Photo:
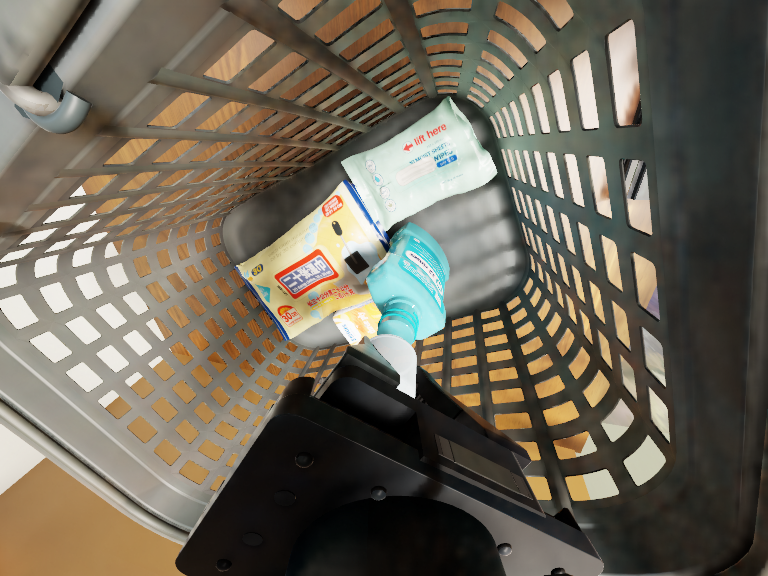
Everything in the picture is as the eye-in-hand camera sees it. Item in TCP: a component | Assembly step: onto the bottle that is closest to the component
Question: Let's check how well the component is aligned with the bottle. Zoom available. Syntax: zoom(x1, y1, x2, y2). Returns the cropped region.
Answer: zoom(350, 280, 450, 380)
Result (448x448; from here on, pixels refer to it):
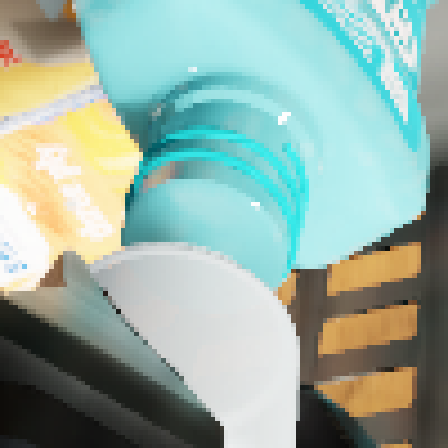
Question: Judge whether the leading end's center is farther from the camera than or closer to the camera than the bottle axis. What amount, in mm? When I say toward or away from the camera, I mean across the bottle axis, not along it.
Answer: 5.7 mm closer
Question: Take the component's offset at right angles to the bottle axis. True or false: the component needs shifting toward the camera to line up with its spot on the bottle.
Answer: False
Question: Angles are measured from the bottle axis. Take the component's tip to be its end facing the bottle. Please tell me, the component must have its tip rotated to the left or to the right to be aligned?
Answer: To the right.
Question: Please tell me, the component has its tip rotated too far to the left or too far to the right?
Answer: Too far to the left.
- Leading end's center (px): (171, 329)
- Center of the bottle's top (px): (201, 252)
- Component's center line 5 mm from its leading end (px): (168, 355)
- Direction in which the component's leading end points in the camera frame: [0.10, -0.49, 0.86]
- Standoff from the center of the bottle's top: 23.8 mm
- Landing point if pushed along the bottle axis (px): (205, 224)
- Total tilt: 8°
